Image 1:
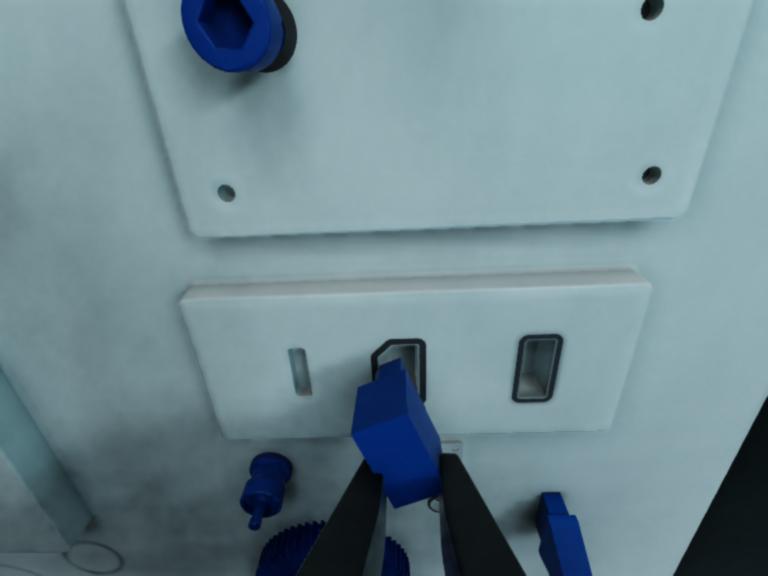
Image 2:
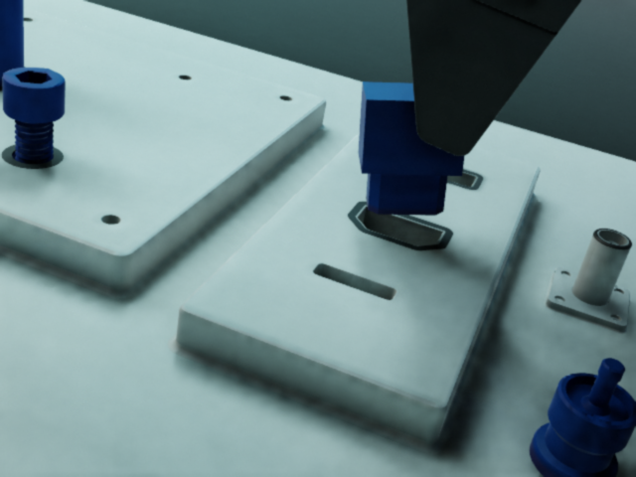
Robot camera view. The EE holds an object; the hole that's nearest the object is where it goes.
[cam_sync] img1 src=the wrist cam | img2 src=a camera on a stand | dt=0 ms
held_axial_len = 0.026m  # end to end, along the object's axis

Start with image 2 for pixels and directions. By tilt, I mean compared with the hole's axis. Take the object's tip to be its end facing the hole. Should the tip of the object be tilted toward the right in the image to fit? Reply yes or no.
no
